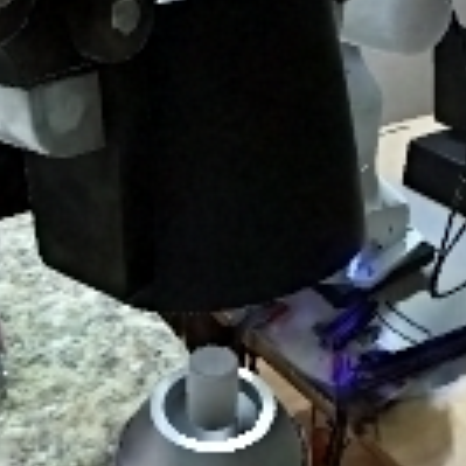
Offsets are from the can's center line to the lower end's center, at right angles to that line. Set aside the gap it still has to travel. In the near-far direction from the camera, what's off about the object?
It's too near the camera.
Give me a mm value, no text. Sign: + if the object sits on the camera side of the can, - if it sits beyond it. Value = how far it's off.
2.4
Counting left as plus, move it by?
3.8 mm
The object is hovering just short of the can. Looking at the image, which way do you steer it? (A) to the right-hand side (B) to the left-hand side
B
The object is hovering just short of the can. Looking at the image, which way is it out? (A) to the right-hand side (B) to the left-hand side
A
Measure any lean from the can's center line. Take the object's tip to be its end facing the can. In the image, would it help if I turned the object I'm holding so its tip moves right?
No
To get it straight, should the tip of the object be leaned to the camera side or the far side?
Lean it 10° to the far side.
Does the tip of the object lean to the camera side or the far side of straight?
It leans to the camera side, by 10°.
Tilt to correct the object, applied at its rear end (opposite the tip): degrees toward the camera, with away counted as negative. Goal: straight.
10°
